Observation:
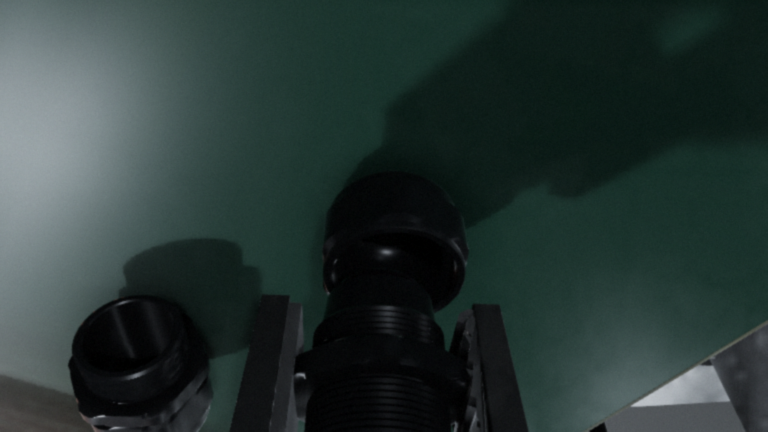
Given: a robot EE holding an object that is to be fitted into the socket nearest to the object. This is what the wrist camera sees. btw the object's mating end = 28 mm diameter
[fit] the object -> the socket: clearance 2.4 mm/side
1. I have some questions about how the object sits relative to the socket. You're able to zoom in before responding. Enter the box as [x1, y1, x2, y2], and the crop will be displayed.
[190, 102, 520, 432]
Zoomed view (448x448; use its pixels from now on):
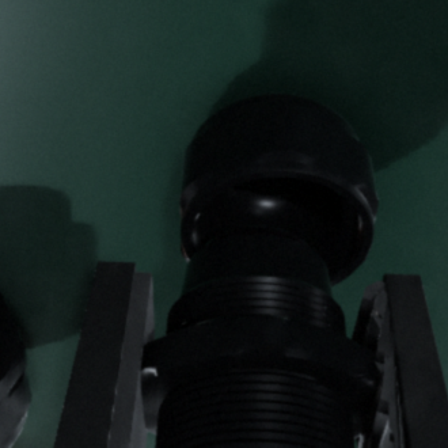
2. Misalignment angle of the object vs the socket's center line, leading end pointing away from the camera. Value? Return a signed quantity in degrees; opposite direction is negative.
-7
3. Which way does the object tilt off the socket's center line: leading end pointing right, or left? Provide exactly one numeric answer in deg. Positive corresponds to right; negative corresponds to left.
1
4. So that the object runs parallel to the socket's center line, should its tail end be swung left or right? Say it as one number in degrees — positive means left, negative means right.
-1
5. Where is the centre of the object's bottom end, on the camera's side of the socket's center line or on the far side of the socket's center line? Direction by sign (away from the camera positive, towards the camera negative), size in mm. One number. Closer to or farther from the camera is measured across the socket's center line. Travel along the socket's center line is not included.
1
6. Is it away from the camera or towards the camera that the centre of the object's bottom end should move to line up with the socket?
towards
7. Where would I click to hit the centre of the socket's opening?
[277, 239]
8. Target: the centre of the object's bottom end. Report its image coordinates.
[256, 256]
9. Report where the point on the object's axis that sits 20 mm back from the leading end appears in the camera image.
[256, 349]
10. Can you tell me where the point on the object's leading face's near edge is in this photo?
[255, 221]
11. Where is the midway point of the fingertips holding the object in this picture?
[255, 321]
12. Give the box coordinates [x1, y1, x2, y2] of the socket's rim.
[194, 179, 361, 292]
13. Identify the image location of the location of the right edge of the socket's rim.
[362, 238]
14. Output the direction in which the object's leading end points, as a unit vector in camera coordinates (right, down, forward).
[0.00, -0.75, 0.66]
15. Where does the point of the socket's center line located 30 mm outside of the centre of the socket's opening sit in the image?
[282, 372]
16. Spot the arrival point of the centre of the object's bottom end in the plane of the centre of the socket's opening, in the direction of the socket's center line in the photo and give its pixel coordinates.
[256, 245]
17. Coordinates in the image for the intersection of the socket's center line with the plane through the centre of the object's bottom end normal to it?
[277, 250]
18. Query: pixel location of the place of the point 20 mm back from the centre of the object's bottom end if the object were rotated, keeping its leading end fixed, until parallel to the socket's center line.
[257, 342]
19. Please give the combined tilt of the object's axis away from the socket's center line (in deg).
7
